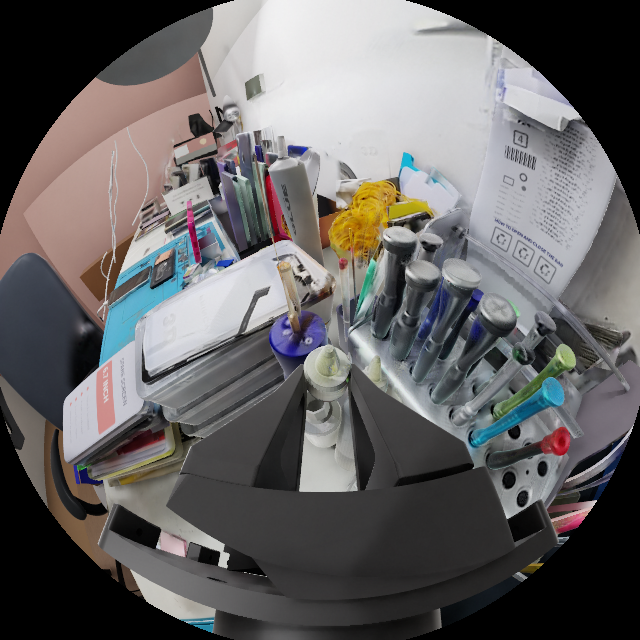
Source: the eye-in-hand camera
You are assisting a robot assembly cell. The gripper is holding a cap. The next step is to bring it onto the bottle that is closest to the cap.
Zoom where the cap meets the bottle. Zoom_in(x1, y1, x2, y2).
zoom_in(260, 310, 400, 450)
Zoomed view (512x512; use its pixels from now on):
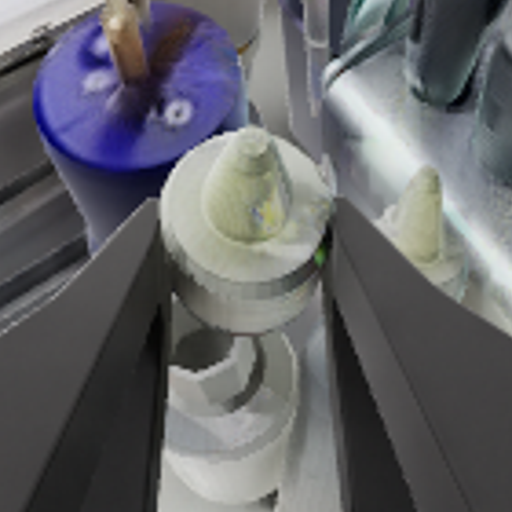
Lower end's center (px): (243, 263)
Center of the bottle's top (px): (194, 331)
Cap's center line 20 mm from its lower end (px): (244, 209)
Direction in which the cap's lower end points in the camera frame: [0.02, 0.58, 0.81]
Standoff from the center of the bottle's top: 25.3 mm
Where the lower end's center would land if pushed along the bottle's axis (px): (257, 320)

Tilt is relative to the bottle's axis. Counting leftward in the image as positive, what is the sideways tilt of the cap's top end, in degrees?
-4.4°

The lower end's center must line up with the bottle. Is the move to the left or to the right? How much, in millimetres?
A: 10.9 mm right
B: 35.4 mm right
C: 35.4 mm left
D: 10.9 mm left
D

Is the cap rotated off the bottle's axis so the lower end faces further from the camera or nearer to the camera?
Further
